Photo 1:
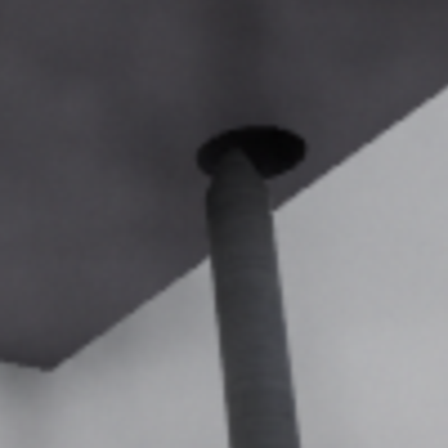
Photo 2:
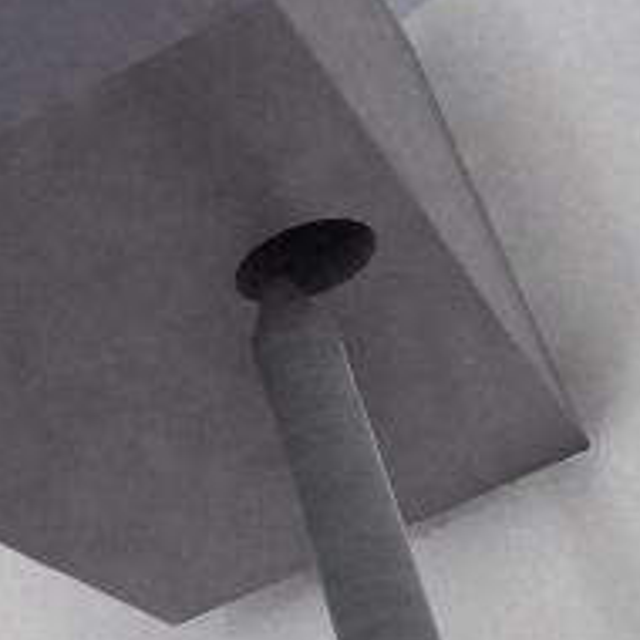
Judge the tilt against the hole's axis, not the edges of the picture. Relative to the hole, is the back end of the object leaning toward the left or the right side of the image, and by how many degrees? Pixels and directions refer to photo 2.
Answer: Toward the left side, 2 degrees

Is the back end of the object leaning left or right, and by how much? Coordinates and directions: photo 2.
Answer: Left, 2°

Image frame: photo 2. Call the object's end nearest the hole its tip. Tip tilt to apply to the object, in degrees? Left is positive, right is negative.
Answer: +2°

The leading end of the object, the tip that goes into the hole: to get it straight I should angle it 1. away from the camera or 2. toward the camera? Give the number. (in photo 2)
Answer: 2

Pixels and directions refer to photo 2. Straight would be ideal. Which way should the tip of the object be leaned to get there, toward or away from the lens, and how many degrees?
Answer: Toward the lens, 7°

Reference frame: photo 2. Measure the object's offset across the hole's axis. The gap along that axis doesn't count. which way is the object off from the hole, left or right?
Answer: left

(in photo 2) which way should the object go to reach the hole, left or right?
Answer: right
